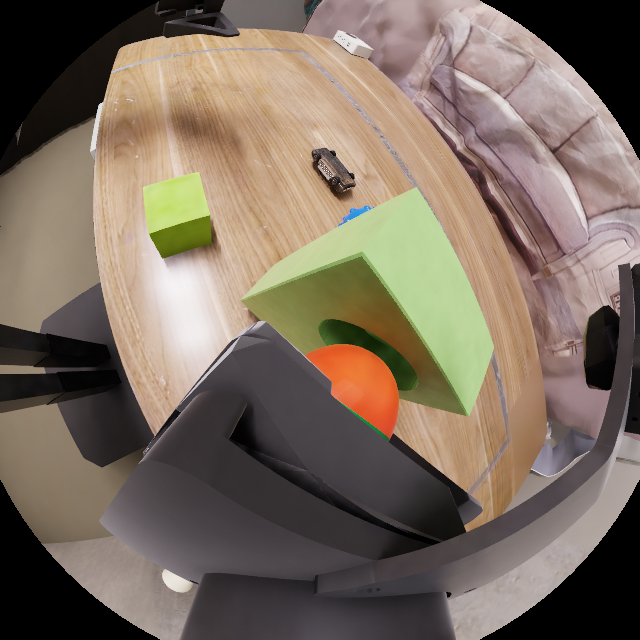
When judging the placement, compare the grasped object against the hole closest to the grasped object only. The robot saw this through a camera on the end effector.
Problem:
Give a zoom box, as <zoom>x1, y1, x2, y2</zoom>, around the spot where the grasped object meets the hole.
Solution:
<zoom>230, 240, 490, 500</zoom>
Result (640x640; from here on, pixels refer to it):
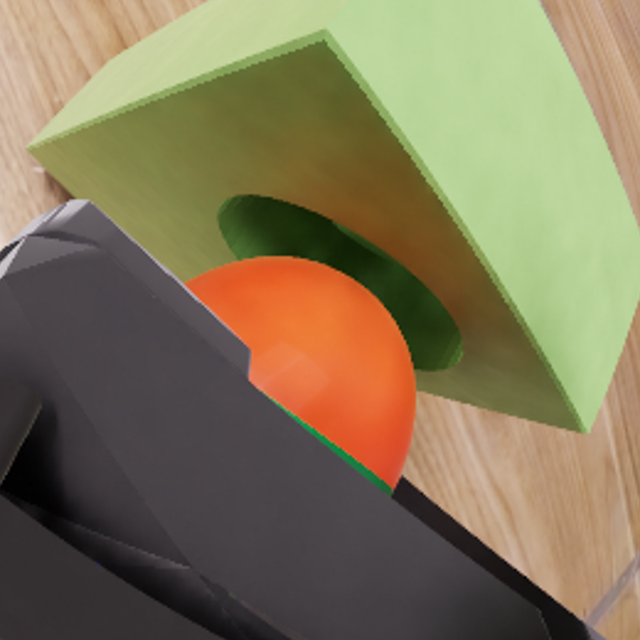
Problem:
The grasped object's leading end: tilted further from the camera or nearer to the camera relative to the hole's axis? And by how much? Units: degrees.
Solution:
nearer, 4.5°
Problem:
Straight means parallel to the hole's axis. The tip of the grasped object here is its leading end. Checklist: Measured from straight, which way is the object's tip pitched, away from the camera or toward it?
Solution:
The tip is pitched 4.5° toward the camera.
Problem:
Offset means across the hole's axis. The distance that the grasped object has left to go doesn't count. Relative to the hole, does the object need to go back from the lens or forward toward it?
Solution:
Back from the lens, 11 mm.
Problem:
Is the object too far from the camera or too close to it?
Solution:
Too close to the camera, by 11 mm.
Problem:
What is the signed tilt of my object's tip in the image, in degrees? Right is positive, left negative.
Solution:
2.3°
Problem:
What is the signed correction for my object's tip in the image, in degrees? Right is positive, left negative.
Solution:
-2.3°
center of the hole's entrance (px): (334, 291)
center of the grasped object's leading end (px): (352, 287)
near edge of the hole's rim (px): (365, 238)
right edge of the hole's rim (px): (452, 367)
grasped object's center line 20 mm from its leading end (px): (295, 367)
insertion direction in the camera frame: [0.58, -0.73, 0.35]
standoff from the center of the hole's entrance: 1 mm
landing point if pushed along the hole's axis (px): (355, 282)
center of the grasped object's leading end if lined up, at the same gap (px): (331, 295)
